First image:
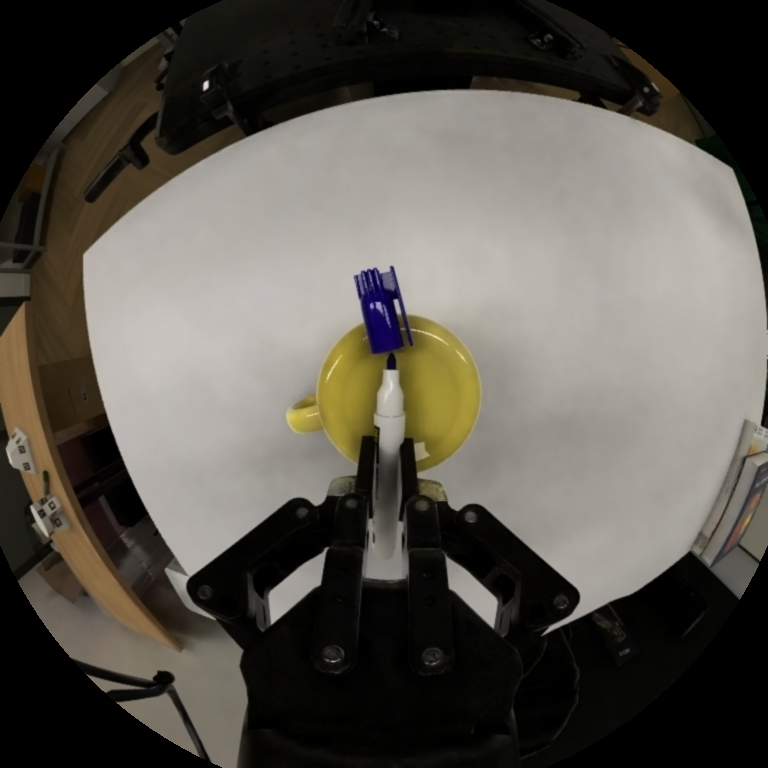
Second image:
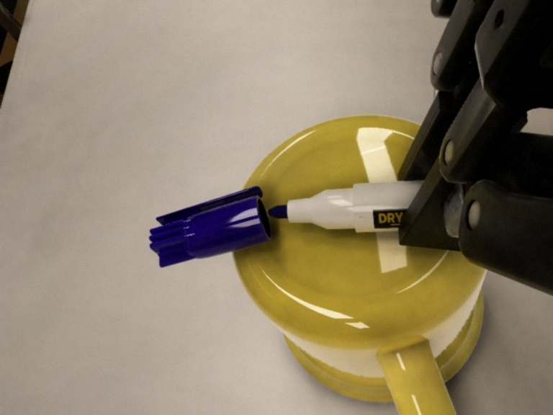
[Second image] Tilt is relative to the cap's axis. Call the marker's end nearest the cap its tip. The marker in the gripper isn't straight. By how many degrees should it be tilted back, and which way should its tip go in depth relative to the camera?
8°, tip toward the camera

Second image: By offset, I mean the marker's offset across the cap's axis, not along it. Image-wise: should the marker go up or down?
Down

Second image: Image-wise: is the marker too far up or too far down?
Too far up

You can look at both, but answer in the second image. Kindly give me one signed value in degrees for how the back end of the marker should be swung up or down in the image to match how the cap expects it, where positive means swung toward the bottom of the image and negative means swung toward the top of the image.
-12°
